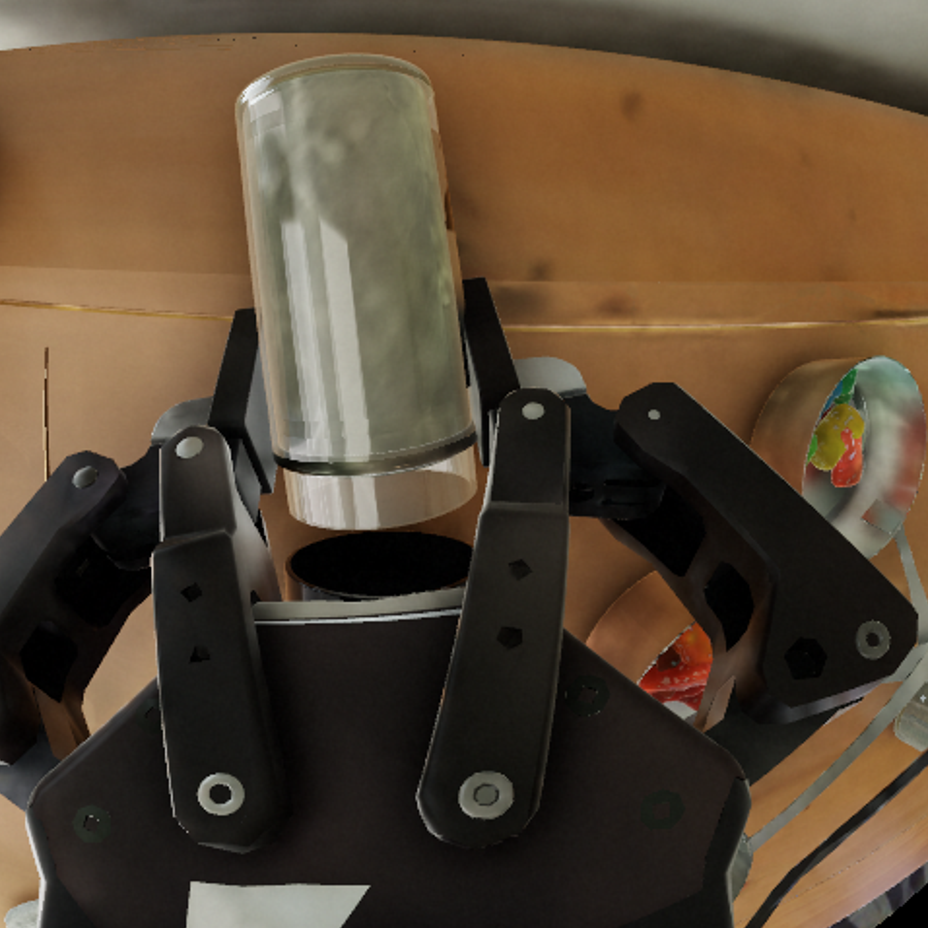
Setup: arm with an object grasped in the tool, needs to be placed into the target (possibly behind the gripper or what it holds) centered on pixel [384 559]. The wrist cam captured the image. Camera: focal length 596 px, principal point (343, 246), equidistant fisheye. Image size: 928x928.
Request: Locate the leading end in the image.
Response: (382, 495)
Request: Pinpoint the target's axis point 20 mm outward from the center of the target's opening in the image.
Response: (383, 475)
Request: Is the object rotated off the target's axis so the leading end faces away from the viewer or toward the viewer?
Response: away
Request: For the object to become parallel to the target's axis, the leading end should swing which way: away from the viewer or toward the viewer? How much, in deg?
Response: 3 deg toward
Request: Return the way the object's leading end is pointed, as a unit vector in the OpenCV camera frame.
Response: [0.12, 0.99, -0.11]
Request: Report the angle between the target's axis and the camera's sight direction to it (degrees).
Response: 69
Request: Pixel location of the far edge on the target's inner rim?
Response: (384, 531)
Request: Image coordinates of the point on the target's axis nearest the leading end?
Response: (383, 491)
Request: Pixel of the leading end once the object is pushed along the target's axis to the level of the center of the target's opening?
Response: (383, 565)
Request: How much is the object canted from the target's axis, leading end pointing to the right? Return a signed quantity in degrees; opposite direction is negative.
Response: +5
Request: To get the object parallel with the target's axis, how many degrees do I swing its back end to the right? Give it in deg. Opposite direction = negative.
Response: +5
